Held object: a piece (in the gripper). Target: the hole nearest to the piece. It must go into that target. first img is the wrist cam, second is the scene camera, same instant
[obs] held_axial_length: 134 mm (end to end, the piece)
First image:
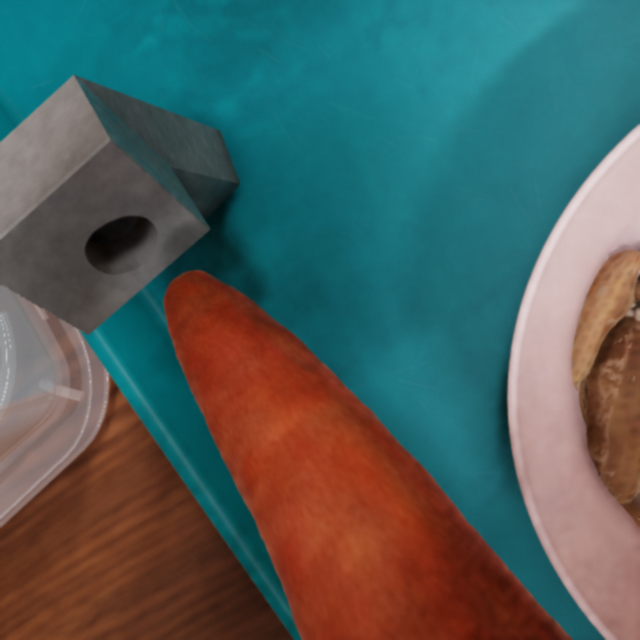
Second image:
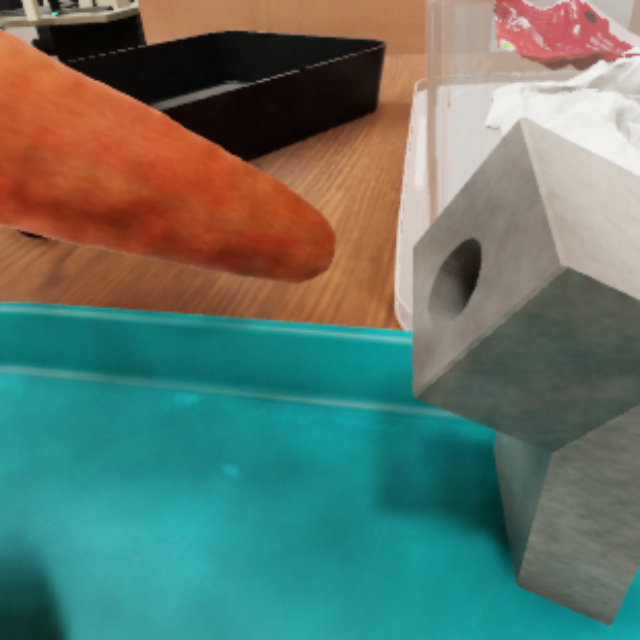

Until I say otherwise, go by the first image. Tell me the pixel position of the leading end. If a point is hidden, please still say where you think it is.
[183, 282]

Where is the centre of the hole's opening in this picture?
[122, 245]

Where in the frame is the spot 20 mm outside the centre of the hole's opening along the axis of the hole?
[157, 314]

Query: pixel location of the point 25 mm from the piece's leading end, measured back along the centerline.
[243, 376]

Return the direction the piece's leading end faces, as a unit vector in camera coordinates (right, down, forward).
[-0.48, -0.59, 0.66]

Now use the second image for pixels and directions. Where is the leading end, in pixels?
[333, 260]

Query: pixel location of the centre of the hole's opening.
[454, 282]

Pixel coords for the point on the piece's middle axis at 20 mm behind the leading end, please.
[188, 196]

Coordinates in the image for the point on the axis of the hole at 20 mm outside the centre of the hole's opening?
[329, 226]

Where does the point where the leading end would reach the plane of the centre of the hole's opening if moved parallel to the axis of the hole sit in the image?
[459, 314]

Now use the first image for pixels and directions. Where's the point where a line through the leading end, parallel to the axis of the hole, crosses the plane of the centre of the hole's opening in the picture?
[148, 219]

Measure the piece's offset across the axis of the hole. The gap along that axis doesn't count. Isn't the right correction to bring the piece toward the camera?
No

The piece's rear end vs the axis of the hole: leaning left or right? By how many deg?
2° right

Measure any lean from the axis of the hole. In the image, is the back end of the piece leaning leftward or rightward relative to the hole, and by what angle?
Rightward, 2°

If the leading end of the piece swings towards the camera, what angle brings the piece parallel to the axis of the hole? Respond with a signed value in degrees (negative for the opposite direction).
4

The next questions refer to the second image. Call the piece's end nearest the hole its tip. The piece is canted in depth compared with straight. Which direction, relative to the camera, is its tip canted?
Away from the camera
